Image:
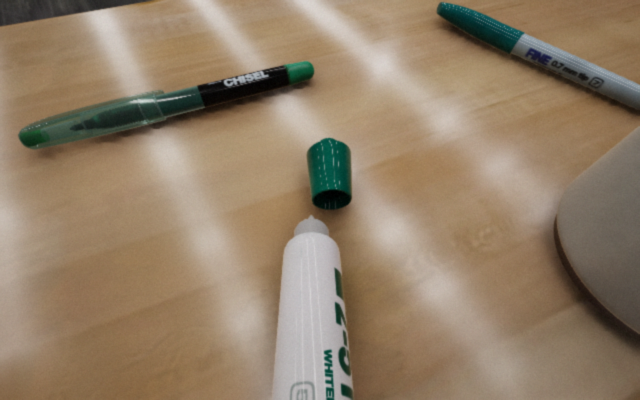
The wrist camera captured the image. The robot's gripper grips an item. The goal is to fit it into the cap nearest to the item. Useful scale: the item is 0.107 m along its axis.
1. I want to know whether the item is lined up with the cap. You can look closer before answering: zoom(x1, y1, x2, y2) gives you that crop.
zoom(220, 120, 440, 340)
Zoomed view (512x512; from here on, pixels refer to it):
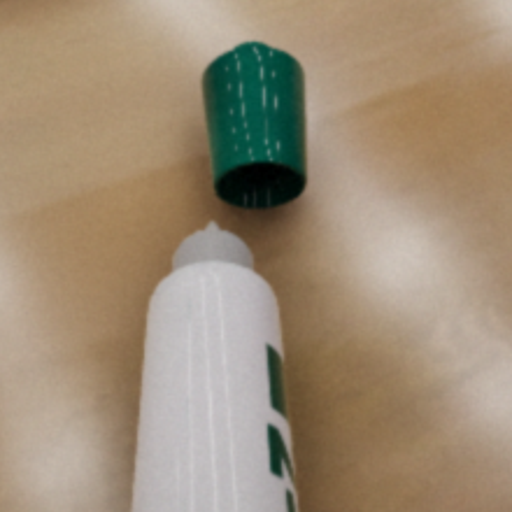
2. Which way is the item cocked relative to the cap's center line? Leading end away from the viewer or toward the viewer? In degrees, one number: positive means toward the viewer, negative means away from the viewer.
-18
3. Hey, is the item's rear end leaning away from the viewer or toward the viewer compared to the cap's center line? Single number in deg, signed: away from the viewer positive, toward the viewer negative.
-18
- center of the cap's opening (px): (260, 186)
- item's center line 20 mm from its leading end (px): (213, 328)
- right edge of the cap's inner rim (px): (303, 184)
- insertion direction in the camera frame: [-0.04, -0.85, 0.52]
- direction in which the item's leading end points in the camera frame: [-0.03, -0.65, 0.76]
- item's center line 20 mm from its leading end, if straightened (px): (215, 350)
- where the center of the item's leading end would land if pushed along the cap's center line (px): (211, 187)
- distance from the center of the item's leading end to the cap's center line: 7.8 mm
